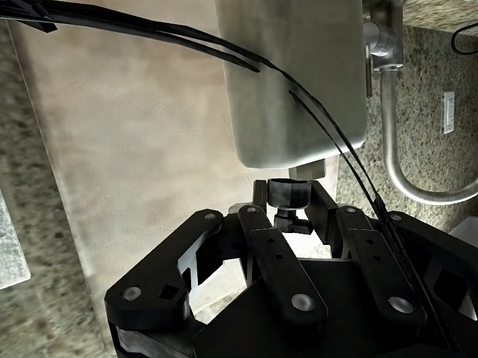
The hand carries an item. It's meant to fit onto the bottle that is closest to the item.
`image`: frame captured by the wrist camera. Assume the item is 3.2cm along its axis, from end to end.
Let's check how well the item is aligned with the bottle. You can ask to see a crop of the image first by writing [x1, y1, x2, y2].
[230, 130, 340, 240]
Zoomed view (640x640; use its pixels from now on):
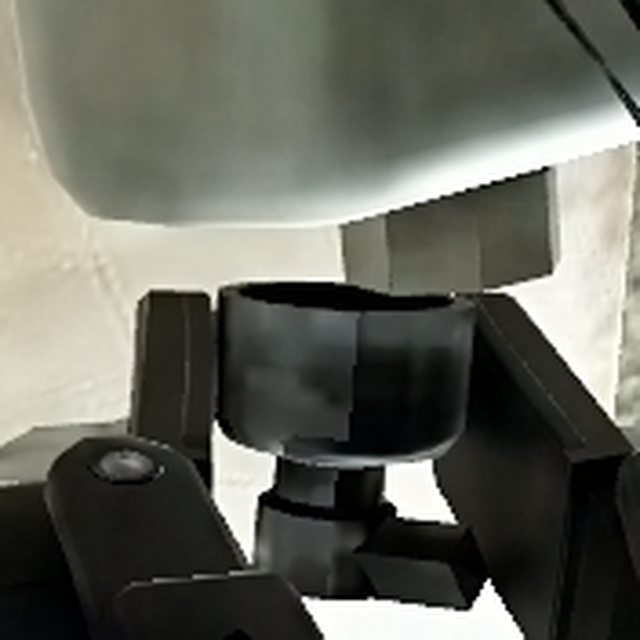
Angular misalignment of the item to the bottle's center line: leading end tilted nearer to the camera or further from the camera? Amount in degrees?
5.3 degrees further
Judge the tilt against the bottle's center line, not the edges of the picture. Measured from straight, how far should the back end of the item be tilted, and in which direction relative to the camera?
5.3°, away from the camera
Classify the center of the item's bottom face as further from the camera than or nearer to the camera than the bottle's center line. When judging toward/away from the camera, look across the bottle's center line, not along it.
Further
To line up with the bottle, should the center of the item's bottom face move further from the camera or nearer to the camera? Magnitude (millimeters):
10 mm nearer
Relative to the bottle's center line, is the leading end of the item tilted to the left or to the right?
Right
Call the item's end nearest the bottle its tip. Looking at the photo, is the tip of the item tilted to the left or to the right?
To the right.
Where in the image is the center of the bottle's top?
(452, 269)
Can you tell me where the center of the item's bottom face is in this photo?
(344, 290)
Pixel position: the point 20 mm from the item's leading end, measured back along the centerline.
(328, 483)
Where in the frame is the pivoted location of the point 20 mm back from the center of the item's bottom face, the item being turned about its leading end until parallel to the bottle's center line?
(362, 478)
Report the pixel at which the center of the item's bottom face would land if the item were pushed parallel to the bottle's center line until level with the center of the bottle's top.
(341, 256)
